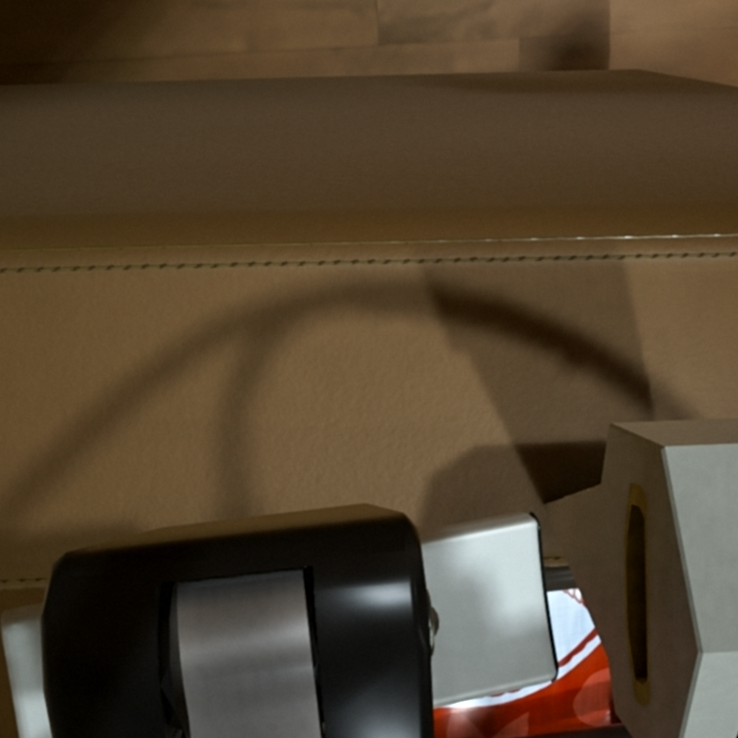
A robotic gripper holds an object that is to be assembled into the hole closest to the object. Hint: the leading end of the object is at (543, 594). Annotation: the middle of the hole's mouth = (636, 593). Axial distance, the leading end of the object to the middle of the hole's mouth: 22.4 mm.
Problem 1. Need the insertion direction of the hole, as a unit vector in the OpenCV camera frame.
[1.00, -0.04, 0.05]

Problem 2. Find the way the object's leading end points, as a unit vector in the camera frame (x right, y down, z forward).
[0.97, -0.15, 0.20]

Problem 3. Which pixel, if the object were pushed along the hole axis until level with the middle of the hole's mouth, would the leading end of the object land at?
(668, 588)

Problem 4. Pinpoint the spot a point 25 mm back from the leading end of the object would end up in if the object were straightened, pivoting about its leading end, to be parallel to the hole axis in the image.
(402, 601)

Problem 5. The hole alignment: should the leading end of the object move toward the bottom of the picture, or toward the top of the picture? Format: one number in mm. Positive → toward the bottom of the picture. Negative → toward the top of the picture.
0.5

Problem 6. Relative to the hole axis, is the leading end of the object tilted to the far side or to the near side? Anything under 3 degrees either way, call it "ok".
Far side

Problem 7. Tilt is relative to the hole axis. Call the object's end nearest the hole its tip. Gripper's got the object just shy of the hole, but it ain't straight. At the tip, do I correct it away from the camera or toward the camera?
Toward

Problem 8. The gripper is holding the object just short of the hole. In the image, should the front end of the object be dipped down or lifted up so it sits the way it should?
down

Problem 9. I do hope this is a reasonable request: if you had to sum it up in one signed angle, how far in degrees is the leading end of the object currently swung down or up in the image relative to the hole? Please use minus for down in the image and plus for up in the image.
+8°

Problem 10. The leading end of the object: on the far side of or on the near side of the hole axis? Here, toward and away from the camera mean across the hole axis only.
Near side

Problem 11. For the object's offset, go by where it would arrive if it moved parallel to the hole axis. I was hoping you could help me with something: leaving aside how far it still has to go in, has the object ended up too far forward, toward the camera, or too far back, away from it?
forward
